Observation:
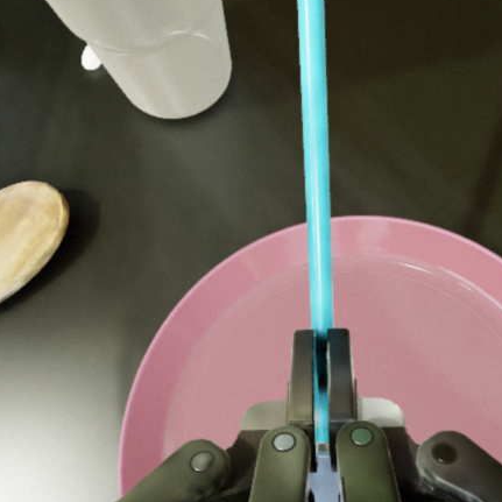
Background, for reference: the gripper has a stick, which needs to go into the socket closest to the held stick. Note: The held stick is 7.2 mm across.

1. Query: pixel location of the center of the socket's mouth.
(326, 447)
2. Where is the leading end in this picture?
(326, 438)
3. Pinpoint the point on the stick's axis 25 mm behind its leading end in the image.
(324, 370)
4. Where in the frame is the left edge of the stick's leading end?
(316, 438)
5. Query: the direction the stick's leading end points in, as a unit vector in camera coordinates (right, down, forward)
[0.04, 0.97, 0.25]
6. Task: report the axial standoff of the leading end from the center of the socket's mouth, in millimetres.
2.0
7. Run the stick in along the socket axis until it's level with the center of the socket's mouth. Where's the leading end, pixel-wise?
(326, 444)
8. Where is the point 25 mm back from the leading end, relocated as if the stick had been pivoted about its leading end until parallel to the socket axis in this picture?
(324, 365)
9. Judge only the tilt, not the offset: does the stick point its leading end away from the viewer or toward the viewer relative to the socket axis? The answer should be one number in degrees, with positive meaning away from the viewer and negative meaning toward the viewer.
13
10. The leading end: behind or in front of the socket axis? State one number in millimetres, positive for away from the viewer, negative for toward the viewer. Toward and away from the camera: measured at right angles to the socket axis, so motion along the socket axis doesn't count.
3.0
